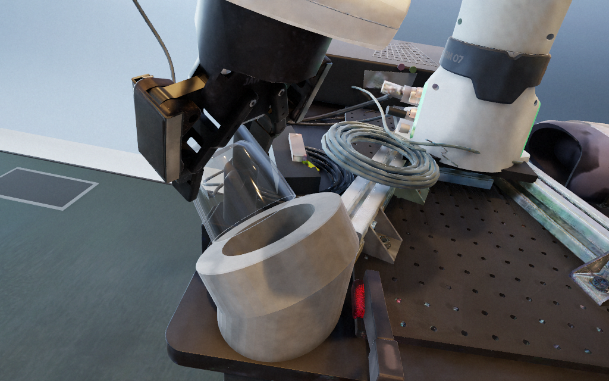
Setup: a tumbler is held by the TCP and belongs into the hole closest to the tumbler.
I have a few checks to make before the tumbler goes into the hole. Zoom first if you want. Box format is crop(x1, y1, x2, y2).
crop(170, 90, 380, 300)
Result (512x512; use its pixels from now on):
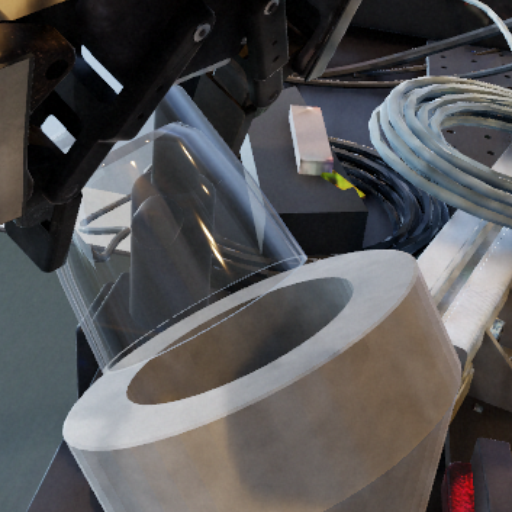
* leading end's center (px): [206, 312]
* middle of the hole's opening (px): [240, 336]
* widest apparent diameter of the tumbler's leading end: 235 px
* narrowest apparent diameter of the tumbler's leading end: 29 px
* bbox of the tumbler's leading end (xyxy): [103, 255, 306, 374]
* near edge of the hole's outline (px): [258, 369]
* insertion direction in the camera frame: [0.40, 0.89, 0.22]
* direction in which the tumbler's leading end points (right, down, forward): [0.48, 0.87, 0.12]
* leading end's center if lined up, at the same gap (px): [227, 310]
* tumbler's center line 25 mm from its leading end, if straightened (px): [172, 245]
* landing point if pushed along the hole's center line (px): [218, 336]
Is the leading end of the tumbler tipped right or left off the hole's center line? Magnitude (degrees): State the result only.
3.3° right
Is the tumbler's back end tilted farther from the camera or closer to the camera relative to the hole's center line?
farther
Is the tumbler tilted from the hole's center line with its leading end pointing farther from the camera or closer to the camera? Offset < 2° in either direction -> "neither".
closer
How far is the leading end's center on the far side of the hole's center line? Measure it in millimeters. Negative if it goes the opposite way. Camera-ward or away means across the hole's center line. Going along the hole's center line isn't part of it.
11.8
